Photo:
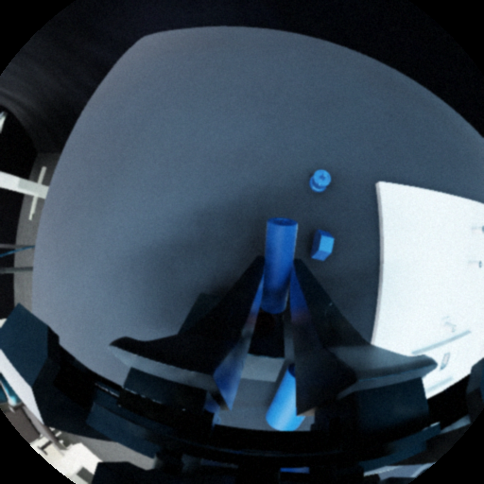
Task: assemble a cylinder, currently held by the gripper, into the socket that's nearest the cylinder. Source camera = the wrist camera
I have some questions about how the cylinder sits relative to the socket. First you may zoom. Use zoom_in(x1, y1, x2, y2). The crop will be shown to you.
zoom_in(210, 210, 390, 390)
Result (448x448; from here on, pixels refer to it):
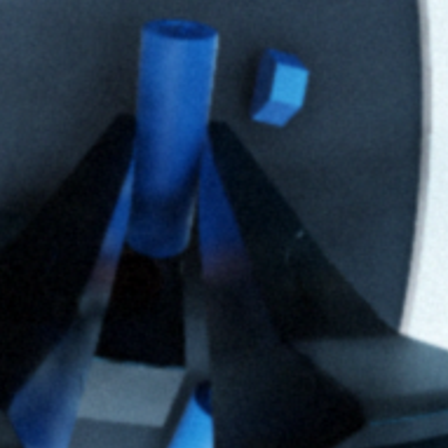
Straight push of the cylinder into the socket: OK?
No. Tilt the cylinder's rear end 4° right, pivoting on its leading end. Move the cylinder 5 mm left and 5 mm farther from the camera. Then push it straight in.
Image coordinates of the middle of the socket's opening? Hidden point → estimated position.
(127, 277)
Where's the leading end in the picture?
(156, 240)
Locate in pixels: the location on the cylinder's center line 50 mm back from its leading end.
(179, 29)
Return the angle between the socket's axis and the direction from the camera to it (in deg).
48°
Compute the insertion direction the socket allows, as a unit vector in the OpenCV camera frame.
[-0.10, 0.93, 0.35]
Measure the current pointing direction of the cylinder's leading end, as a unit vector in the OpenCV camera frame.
[-0.02, 0.93, 0.37]
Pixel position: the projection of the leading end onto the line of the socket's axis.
(137, 224)
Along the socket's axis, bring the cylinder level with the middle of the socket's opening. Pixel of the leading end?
(144, 293)
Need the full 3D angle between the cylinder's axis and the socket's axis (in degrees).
4°
